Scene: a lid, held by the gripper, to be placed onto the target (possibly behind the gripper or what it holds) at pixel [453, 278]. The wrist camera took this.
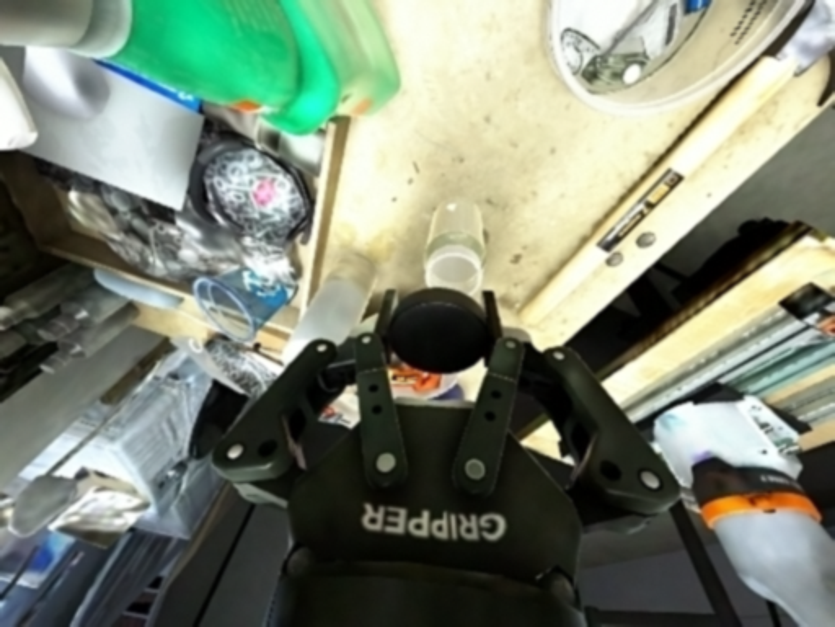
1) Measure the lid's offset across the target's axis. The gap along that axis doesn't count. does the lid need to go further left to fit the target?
no
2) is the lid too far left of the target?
yes
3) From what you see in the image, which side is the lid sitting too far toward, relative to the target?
The left
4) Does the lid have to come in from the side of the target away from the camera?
No
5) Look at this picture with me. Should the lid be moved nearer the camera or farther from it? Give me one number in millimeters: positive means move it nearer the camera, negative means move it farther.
-13.6 mm
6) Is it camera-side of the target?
Yes.
